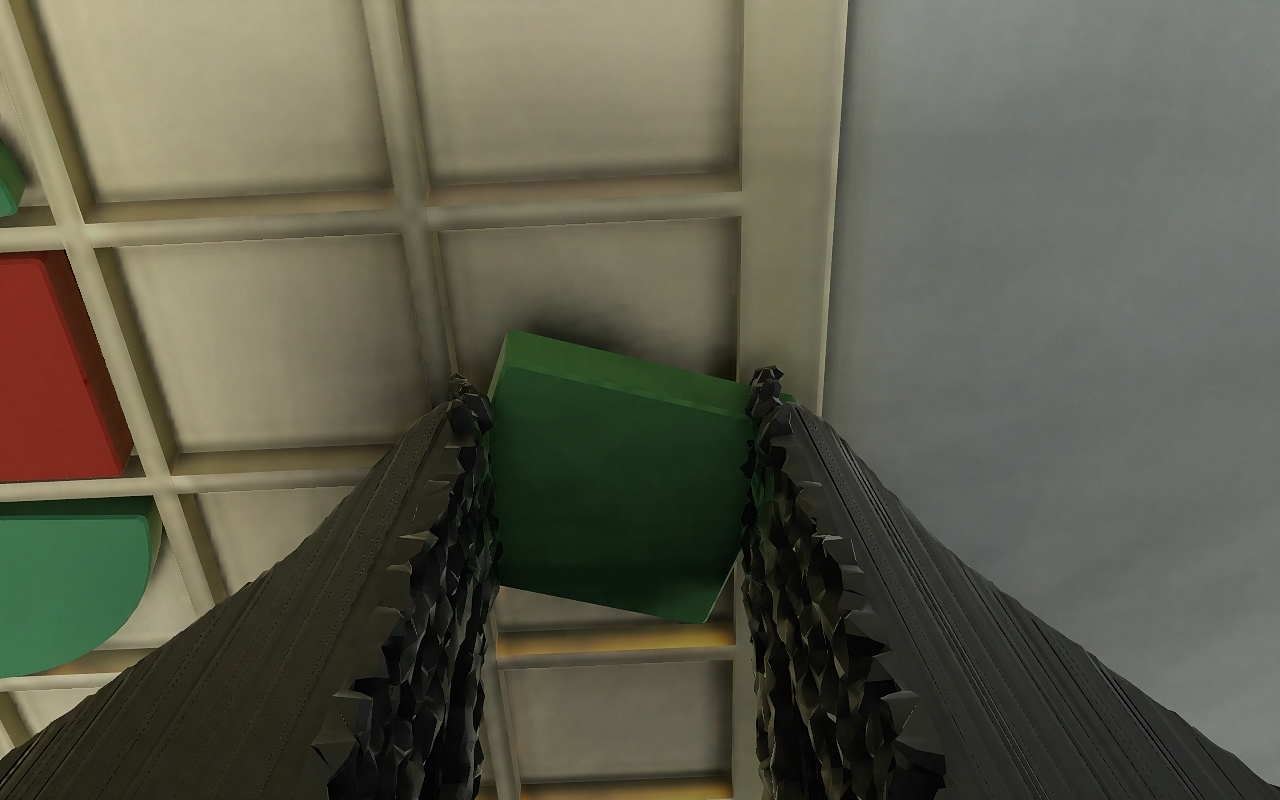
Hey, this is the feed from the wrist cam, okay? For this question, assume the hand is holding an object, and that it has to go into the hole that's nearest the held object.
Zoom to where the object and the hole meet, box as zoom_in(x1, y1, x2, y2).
zoom_in(300, 130, 940, 770)
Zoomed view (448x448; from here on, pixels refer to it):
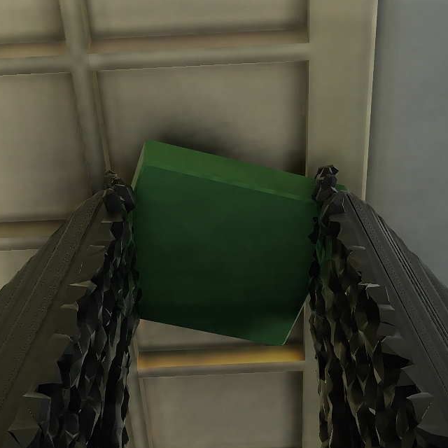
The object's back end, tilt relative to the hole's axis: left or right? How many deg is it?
0°
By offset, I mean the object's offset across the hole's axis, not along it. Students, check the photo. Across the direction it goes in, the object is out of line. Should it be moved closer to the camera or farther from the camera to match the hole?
Closer
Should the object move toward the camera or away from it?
toward
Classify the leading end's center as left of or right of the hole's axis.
Right
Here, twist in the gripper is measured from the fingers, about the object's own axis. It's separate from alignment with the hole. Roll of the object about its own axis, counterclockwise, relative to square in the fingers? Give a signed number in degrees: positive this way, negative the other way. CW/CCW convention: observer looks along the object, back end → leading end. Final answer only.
-16
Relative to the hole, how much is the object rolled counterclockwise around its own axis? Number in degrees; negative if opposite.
-20
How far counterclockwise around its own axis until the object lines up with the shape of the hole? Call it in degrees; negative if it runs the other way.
20
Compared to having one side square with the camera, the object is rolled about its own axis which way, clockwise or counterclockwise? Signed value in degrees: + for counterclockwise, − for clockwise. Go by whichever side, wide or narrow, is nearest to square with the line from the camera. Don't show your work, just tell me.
-17
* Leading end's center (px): [219, 237]
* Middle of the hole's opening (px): [205, 152]
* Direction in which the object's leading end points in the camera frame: [-0.02, -0.63, 0.78]
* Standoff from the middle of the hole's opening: 0.0102 m
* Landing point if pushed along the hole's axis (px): [219, 187]
